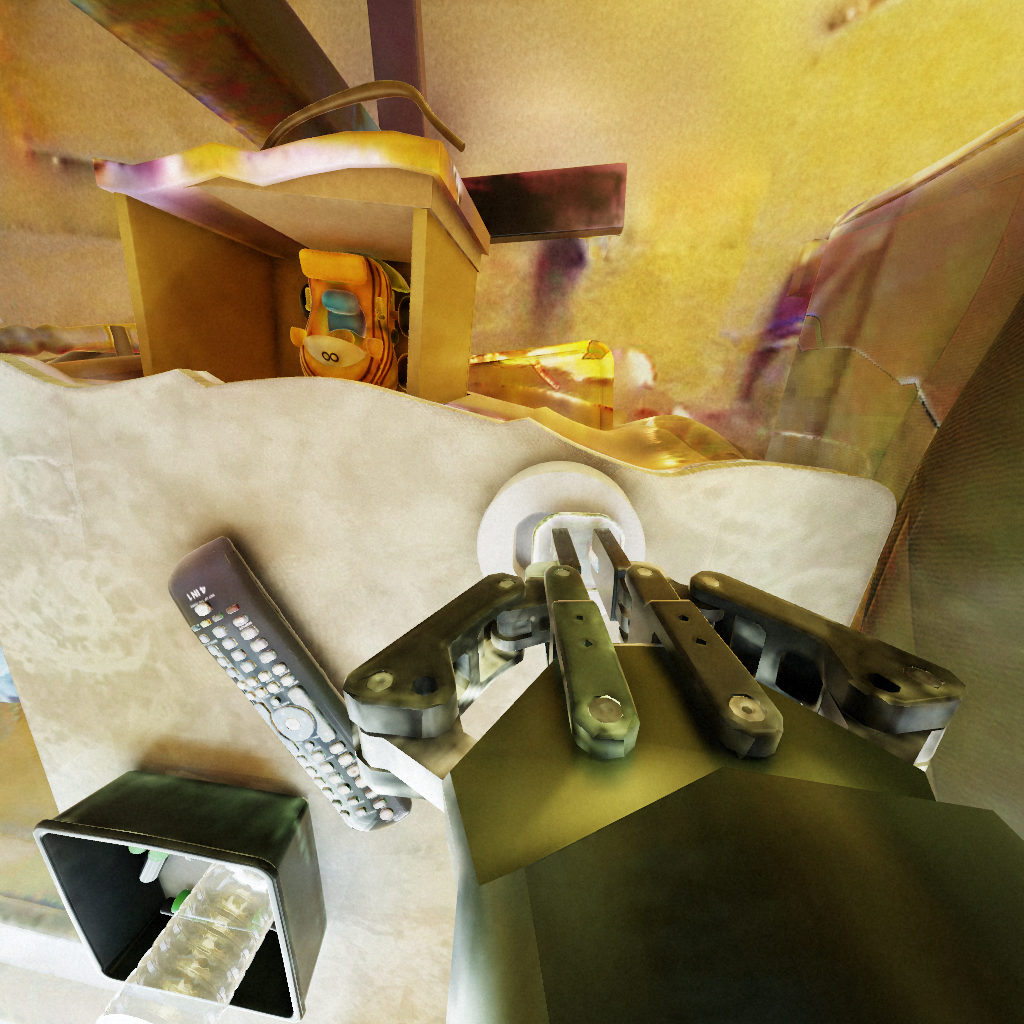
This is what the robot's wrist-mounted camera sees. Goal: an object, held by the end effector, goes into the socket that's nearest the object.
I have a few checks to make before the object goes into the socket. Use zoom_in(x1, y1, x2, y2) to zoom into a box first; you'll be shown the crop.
zoom_in(440, 420, 690, 670)
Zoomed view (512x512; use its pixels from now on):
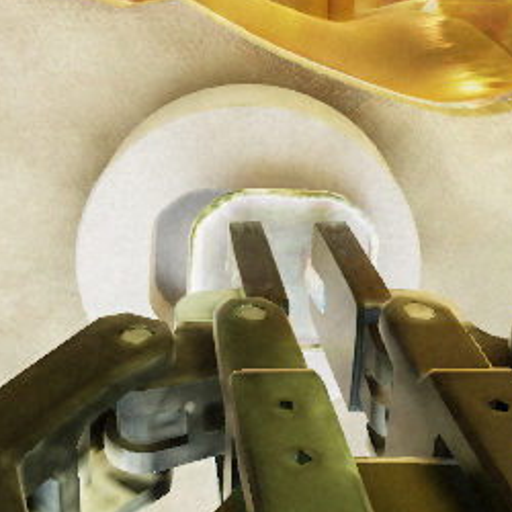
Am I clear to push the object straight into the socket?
No. Tilt the object's rear end 8° to the left and 5° further from the camera, pivoting on its leading end. Move the object 8 mm to the left and 3 mm further from the camera. Then guide it straight in.
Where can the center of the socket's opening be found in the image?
[243, 272]
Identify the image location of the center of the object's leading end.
[279, 269]
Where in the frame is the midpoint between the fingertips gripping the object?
[283, 264]
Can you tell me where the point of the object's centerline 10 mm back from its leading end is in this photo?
[287, 284]
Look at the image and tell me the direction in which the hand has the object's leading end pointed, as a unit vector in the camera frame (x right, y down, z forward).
[-0.01, -0.22, 0.98]
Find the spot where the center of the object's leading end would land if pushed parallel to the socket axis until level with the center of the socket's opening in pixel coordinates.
[278, 260]
